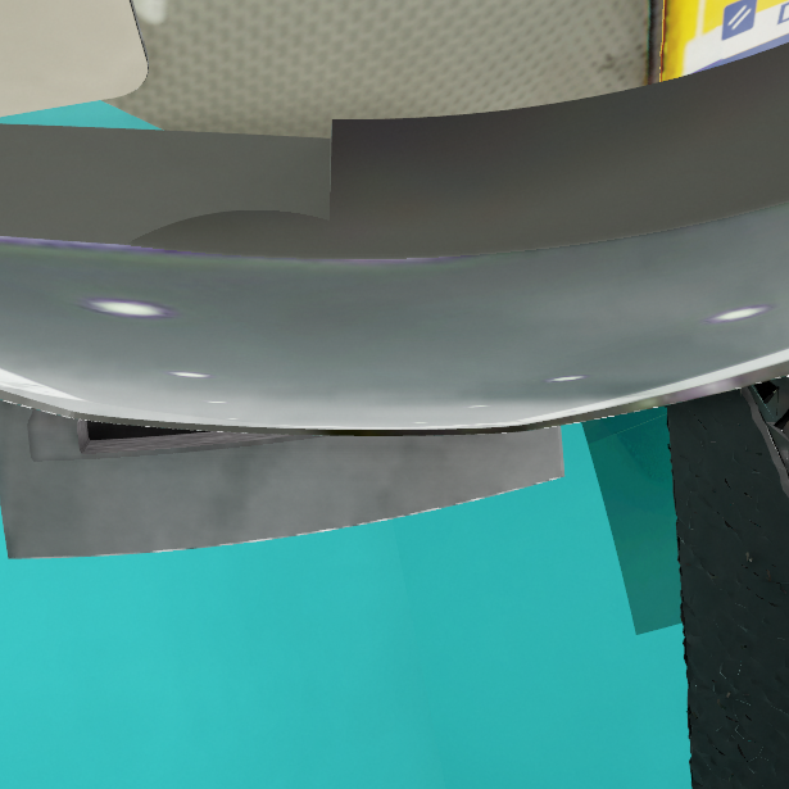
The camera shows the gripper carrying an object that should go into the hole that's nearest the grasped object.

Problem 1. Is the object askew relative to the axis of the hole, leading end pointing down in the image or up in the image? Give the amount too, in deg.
9° down
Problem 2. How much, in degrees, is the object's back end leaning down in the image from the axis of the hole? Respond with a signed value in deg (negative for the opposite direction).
-9
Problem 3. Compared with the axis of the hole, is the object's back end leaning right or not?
No
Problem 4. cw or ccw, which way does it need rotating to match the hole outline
ccw
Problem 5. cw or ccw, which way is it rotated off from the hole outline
cw
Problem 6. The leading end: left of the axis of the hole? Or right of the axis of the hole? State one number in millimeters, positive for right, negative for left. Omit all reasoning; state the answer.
-1.7
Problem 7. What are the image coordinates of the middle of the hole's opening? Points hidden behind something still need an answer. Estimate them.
(288, 413)
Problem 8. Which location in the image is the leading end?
(299, 422)
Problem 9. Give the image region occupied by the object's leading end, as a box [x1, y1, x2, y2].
[98, 399, 494, 436]
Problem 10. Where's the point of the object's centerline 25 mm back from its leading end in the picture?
(307, 412)
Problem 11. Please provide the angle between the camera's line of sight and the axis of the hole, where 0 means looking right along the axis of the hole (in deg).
13
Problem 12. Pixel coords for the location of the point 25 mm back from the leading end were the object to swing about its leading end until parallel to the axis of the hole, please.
(339, 441)
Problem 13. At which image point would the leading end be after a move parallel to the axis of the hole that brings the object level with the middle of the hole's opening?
(279, 412)
